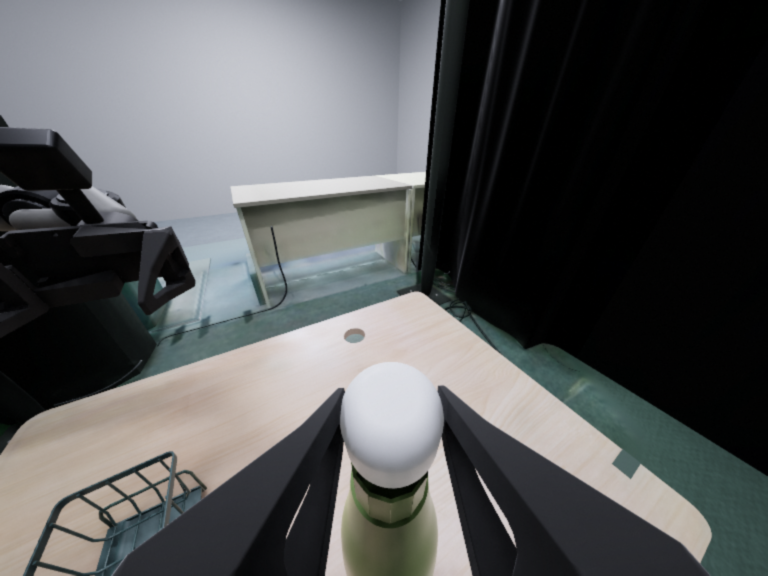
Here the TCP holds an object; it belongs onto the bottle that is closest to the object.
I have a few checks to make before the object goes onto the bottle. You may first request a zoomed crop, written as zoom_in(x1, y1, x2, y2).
zoom_in(280, 340, 480, 540)
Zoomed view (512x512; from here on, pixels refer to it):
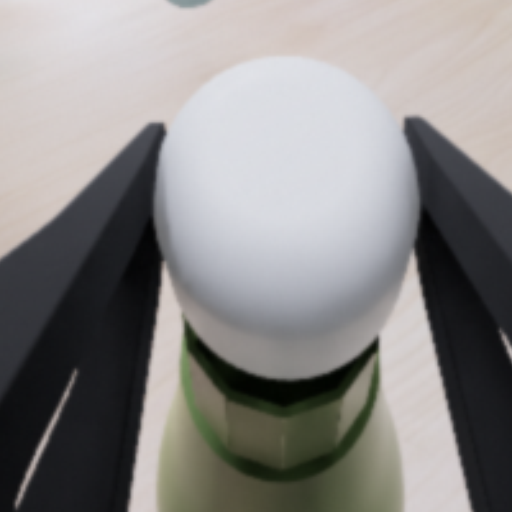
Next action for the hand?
Tilt the object's tail end 6° farther from the camera, pivoting on its bottom. Shift the object 1 mm left and 5 mm closer to the camera. Then guide it straight on.
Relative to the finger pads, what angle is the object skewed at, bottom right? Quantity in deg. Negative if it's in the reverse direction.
-1
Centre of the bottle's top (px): (280, 286)
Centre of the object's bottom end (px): (285, 230)
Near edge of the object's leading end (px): (281, 380)
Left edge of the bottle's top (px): (178, 280)
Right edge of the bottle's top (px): (384, 293)
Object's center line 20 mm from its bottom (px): (286, 179)
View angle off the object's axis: 21°
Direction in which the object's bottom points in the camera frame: [0.01, 0.79, 0.62]
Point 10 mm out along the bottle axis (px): (281, 258)
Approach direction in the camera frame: [0.00, 0.85, 0.53]
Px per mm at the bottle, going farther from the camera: 6.0
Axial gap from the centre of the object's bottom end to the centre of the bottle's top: 9 mm
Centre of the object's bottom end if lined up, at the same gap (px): (281, 261)
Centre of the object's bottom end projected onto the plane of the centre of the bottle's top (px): (284, 255)
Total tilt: 6°
